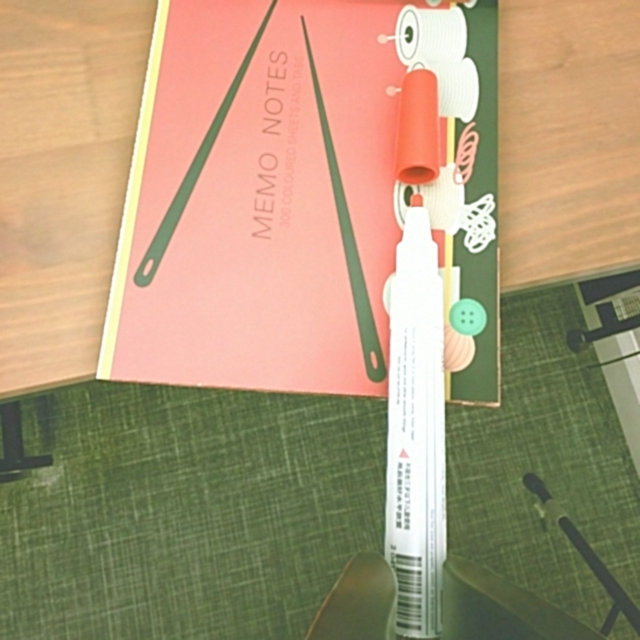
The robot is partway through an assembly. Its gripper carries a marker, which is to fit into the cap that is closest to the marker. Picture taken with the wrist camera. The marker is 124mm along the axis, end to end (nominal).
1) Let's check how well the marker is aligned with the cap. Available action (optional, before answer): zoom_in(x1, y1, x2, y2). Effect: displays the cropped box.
zoom_in(350, 130, 500, 280)
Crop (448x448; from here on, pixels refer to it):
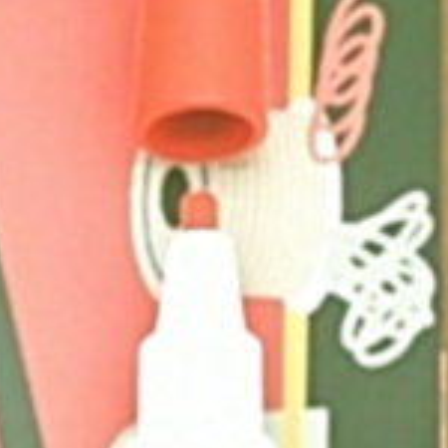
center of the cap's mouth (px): (199, 134)
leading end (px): (201, 194)
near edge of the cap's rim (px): (200, 107)
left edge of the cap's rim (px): (144, 135)
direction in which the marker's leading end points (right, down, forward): [0.06, -0.97, 0.24]
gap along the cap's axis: 9.0 mm
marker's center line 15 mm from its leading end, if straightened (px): (196, 327)
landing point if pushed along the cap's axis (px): (203, 117)

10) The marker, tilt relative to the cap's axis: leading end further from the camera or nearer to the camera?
further

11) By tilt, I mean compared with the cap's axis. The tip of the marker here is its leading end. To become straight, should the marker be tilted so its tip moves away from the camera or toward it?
It should be tilted so its tip moves toward the camera.

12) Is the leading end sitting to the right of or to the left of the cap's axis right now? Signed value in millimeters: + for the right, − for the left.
0.4

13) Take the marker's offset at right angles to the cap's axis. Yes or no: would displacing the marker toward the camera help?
No

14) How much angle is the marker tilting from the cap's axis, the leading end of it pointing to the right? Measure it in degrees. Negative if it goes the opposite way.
-1

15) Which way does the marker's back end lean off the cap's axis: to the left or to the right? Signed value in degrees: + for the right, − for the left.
1
